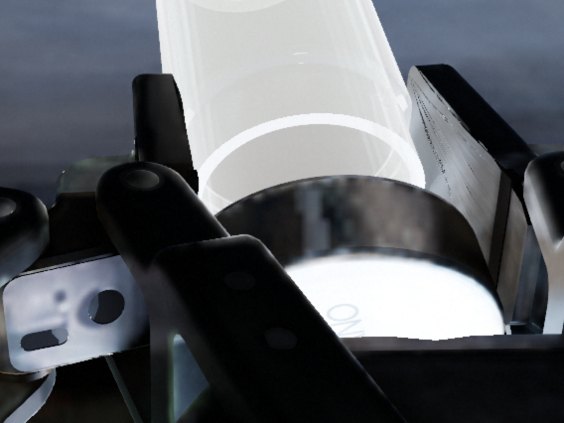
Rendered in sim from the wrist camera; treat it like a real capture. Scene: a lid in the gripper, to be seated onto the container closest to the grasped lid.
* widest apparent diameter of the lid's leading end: 302 px
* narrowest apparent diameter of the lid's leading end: 174 px
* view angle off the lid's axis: 55.5 deg
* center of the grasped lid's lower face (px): (323, 270)
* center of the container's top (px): (305, 200)
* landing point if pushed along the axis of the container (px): (304, 189)
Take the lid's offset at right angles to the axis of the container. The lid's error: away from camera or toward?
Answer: Toward the camera.
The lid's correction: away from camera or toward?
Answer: Away from the camera.
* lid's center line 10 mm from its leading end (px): (336, 329)
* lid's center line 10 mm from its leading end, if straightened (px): (336, 326)
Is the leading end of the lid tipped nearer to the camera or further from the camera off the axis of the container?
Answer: nearer
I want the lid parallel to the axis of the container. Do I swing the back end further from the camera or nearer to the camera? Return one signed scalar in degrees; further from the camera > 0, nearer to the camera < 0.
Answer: -3.8
